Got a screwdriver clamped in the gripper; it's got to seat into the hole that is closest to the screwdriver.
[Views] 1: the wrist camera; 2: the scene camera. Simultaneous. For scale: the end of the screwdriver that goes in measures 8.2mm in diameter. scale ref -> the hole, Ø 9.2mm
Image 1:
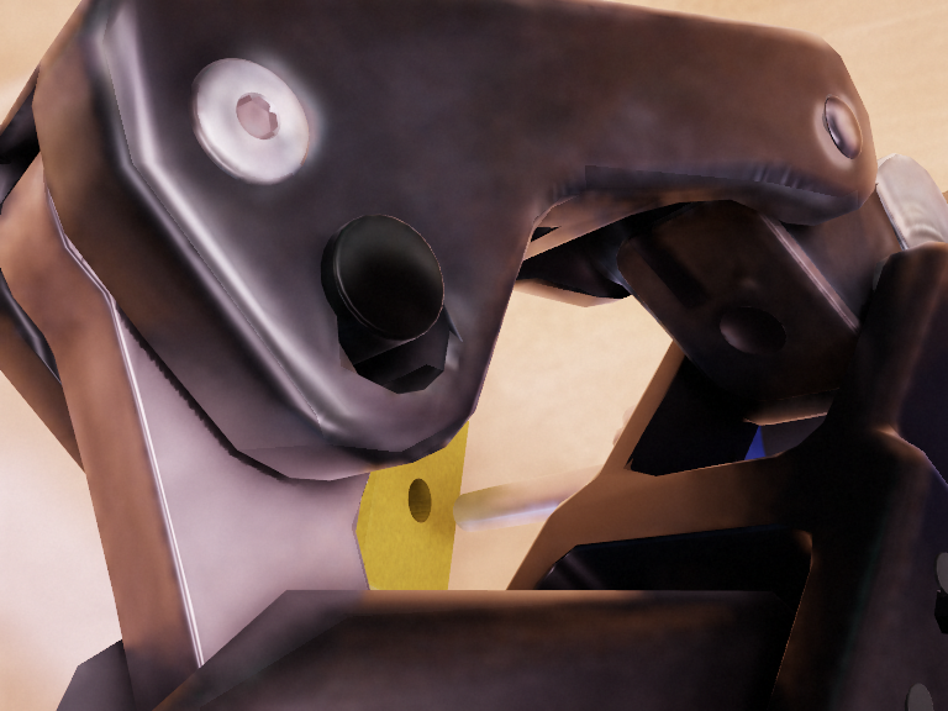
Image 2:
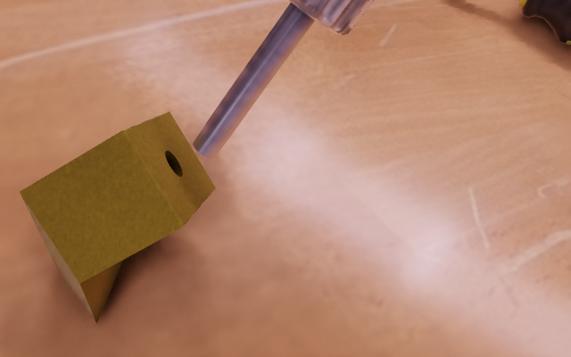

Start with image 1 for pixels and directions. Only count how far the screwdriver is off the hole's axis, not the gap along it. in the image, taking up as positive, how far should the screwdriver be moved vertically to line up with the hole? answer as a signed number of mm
+3 mm
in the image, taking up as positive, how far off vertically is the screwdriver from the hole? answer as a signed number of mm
-3 mm
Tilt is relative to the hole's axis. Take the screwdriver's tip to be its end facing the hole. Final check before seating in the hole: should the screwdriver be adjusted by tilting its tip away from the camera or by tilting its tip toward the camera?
It should be adjusted by tilting its tip 24° toward the camera.
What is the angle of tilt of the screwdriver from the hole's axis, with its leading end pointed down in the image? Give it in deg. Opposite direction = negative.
4
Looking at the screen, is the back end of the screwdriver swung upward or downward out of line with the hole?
upward
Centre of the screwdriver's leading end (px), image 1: [468, 512]
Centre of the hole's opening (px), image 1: [420, 500]
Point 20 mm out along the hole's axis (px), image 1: [508, 494]
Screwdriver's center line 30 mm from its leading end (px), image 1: [572, 493]
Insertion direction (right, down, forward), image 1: [-0.88, 0.13, 0.45]
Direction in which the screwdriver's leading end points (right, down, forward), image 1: [-0.61, 0.23, 0.76]
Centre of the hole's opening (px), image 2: [174, 163]
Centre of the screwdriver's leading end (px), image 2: [203, 150]
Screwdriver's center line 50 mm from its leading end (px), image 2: [302, 11]
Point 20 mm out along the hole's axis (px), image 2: [228, 132]
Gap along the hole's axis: 11 mm
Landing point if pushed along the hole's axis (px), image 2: [173, 168]
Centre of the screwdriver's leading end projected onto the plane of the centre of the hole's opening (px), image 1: [420, 515]
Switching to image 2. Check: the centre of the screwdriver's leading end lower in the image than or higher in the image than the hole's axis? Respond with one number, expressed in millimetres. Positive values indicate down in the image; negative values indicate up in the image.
1
